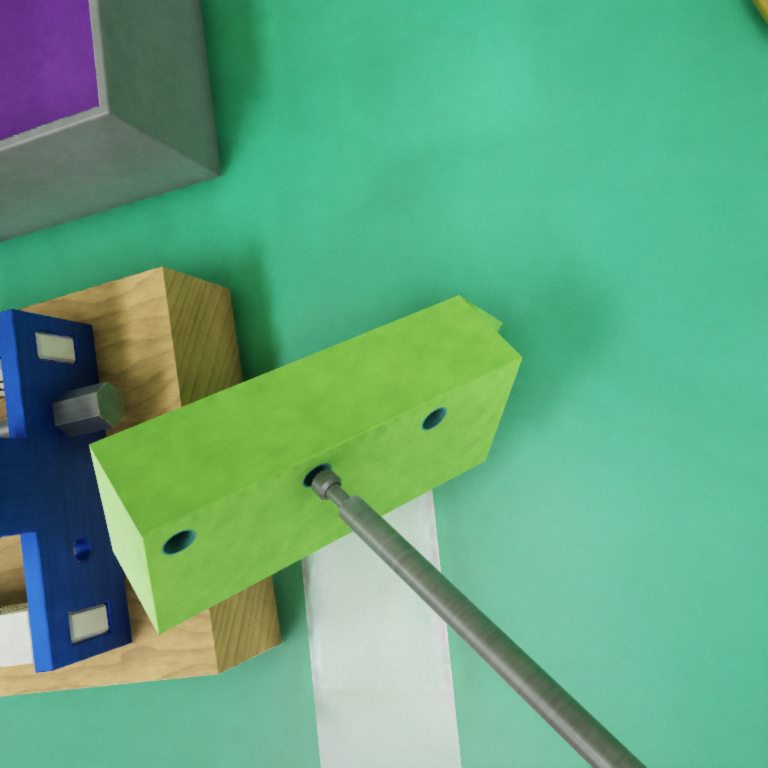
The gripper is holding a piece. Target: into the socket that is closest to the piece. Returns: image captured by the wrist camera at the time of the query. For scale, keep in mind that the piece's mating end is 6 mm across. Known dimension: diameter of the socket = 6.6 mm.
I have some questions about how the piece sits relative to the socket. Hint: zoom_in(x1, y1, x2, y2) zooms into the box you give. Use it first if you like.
zoom_in(250, 420, 440, 610)
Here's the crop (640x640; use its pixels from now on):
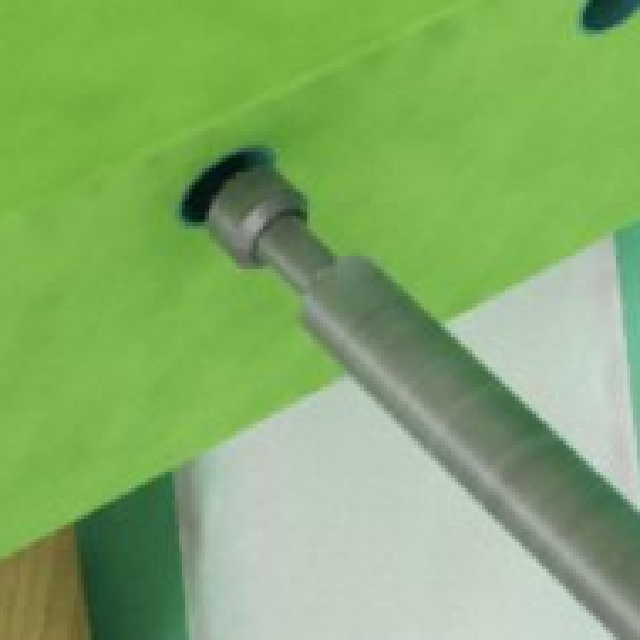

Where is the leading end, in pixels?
(237, 197)

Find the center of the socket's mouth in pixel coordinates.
(226, 186)

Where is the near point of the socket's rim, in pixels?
(211, 167)

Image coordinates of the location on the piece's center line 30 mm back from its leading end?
(552, 502)

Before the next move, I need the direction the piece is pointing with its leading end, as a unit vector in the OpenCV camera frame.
[-0.64, -0.51, 0.58]

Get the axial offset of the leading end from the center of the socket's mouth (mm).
2.0 mm

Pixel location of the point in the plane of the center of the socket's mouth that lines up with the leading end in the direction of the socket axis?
(220, 175)

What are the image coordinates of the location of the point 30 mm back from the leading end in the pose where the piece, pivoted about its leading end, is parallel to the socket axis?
(515, 568)

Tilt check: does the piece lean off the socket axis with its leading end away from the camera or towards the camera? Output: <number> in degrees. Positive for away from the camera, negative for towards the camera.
7

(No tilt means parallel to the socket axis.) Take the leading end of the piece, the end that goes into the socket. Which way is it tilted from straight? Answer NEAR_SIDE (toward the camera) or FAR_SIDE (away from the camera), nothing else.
FAR_SIDE

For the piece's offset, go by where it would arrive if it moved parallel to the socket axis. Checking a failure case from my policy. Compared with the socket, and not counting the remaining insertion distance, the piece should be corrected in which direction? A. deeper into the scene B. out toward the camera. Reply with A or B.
A

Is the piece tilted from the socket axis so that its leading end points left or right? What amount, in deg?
left, 8°
